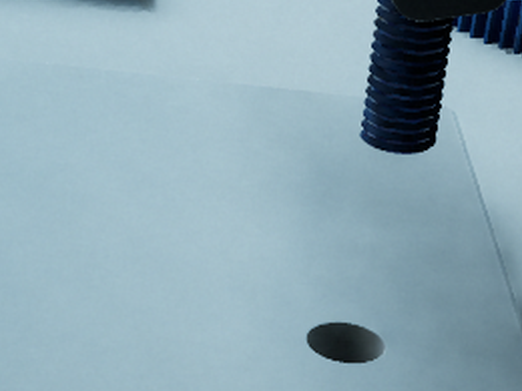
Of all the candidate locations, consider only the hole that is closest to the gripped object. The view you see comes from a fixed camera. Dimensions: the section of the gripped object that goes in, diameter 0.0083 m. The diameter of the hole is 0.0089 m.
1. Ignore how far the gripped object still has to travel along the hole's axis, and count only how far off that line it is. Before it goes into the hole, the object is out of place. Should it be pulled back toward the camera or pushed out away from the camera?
Pulled back
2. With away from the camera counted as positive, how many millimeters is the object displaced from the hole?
1 mm
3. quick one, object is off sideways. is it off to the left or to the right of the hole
to the right
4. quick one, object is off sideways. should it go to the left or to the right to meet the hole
to the left
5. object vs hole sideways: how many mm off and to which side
2 mm, right
